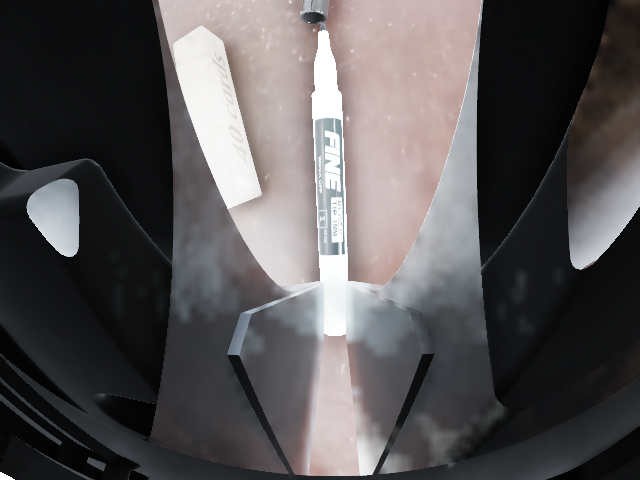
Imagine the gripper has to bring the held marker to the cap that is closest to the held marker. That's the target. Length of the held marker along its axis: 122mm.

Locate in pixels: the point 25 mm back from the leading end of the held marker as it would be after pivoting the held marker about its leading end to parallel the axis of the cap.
(317, 76)
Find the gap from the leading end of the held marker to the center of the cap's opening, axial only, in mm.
2.3
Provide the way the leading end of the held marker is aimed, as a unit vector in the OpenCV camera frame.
[-0.04, -1.00, -0.05]
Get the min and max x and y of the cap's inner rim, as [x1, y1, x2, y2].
[302, 12, 324, 23]
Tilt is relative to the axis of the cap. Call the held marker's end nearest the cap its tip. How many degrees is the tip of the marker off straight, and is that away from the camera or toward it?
5°, away from the camera
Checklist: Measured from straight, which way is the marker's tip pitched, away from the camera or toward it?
The tip is pitched 5° away from the camera.
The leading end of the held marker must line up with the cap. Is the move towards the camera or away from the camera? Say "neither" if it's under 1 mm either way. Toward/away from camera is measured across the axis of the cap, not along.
neither
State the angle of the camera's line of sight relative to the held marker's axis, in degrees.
55
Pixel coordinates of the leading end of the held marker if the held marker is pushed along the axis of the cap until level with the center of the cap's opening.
(323, 18)
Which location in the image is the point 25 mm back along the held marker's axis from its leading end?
(325, 74)
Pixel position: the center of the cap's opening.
(313, 17)
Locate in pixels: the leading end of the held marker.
(322, 22)
